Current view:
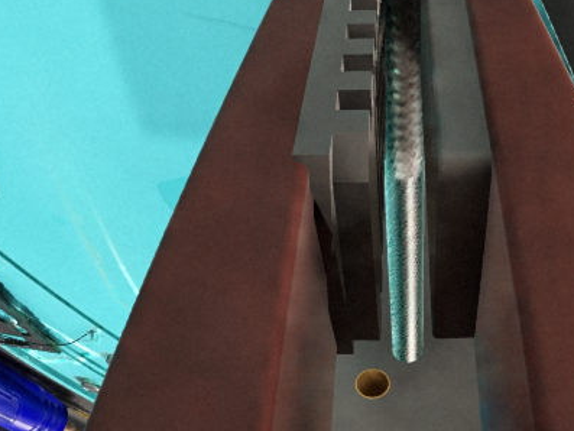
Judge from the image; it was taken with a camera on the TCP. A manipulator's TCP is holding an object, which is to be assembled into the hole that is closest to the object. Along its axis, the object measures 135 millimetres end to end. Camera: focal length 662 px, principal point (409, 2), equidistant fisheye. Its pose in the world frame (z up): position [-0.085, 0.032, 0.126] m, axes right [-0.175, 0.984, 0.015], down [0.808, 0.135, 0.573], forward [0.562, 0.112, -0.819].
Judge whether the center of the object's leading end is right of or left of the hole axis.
right
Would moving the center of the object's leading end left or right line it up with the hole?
left
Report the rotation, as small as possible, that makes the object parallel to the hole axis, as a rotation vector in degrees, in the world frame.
[-1, 7, 1]
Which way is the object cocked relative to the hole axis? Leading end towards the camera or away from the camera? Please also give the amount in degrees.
towards, 7°
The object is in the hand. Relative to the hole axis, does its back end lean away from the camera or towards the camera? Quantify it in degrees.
away, 7°
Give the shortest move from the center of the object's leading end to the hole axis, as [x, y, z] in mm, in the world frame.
[1.4, -7.0, 0.0]
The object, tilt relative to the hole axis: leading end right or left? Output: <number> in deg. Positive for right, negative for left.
-1
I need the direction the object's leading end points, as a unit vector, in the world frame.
[0.98, 0.18, 0.12]
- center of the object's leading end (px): (407, 352)
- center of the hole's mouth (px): (372, 383)
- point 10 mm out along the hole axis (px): (369, 364)
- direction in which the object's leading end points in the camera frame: [0.01, 0.88, 0.47]
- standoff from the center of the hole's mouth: 15.3 mm
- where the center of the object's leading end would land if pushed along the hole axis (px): (409, 383)
